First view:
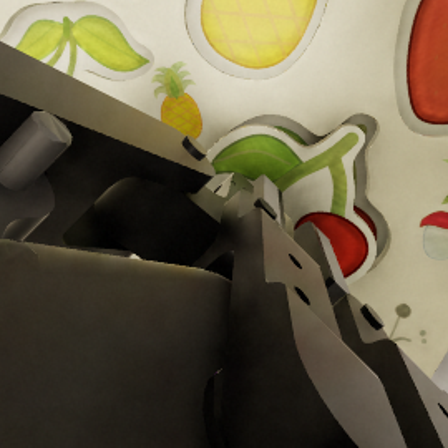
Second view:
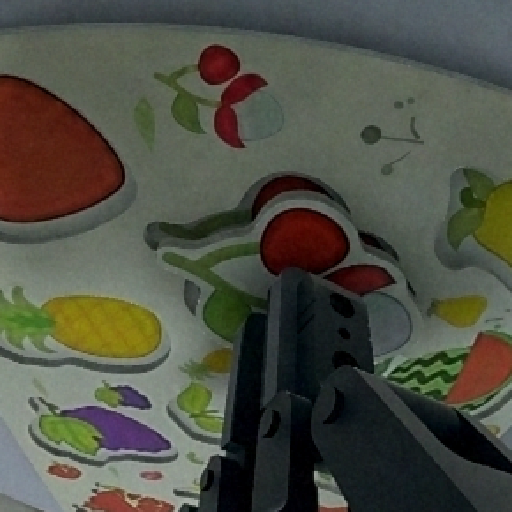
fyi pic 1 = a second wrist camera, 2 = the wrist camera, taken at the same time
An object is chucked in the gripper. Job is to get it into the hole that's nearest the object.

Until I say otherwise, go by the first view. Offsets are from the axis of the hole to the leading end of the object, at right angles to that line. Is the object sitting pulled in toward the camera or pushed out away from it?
Pushed out away from the camera, 1.5 mm.

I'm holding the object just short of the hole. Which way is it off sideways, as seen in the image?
Left.

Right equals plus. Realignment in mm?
3.9 mm

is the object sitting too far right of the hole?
no
